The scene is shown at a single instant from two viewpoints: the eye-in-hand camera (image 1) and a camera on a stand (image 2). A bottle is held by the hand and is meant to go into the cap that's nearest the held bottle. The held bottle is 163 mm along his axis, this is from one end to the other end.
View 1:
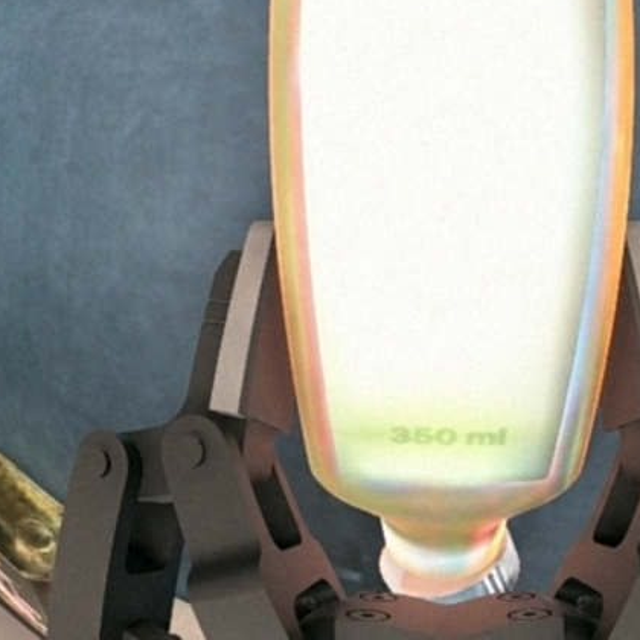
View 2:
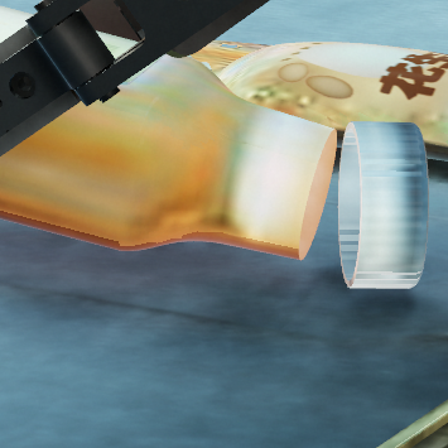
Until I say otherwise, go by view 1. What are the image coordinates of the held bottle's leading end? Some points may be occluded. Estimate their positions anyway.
(443, 534)

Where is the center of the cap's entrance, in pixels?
(442, 547)

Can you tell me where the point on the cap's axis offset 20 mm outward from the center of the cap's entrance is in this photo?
(420, 504)

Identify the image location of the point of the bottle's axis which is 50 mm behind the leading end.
(446, 408)

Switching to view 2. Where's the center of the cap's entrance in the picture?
(349, 204)

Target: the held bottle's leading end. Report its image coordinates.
(318, 194)

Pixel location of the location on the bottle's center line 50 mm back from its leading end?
(122, 143)

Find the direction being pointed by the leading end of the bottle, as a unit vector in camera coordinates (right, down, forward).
[0.96, 0.25, -0.14]

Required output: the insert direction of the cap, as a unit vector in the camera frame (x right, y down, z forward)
[0.99, 0.01, 0.13]

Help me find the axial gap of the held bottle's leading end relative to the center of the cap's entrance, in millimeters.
7 mm

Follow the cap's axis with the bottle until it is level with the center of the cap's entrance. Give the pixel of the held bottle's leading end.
(348, 194)

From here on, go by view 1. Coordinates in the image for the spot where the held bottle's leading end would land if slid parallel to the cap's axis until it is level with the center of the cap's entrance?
(450, 549)

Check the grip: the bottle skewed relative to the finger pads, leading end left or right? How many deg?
0 degrees

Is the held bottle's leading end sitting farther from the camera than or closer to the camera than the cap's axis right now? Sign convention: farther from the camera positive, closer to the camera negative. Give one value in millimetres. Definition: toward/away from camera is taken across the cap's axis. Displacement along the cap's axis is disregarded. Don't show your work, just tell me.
-2

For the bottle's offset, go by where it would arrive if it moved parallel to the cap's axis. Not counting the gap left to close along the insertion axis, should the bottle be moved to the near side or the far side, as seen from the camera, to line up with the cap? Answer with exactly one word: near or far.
far

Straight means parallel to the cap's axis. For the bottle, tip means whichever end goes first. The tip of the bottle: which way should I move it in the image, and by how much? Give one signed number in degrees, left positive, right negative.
-14°

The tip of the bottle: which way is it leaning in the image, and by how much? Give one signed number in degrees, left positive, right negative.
14°

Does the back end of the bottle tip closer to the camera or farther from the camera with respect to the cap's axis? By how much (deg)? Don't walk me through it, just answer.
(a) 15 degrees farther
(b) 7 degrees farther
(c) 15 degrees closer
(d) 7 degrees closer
c

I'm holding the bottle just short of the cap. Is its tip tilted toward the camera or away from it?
Away from the camera.
